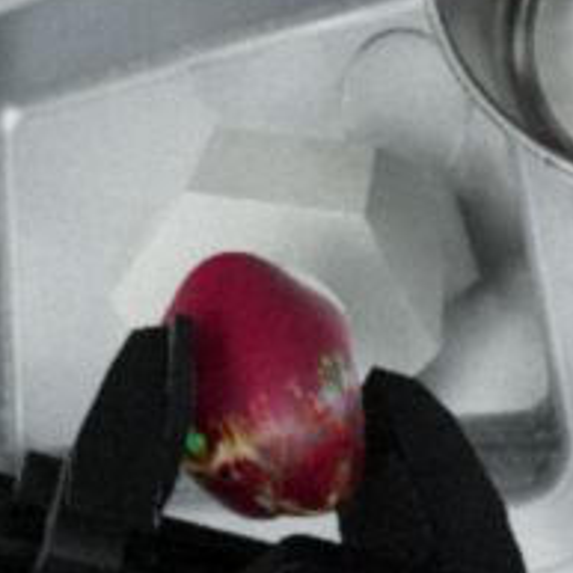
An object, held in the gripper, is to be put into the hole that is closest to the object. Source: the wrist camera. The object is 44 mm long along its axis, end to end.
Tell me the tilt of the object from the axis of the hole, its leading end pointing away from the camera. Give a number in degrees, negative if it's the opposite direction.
14

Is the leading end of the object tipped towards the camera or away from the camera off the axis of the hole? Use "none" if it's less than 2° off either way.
Away

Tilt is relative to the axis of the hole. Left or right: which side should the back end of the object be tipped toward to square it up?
Left

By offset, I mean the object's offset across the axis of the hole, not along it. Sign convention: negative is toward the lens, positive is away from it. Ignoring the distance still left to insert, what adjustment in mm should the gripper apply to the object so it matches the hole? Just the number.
25.9

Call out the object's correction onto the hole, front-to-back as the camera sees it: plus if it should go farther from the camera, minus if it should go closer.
+25.9 mm
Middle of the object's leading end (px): (251, 344)
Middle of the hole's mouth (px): (268, 326)
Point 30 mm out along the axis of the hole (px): (243, 416)
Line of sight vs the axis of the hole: 43°
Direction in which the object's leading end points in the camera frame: [-0.04, -0.31, 0.95]
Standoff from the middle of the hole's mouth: 34.8 mm
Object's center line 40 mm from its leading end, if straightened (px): (203, 508)
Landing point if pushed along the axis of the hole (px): (281, 243)
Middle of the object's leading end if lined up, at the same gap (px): (238, 432)
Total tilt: 19°
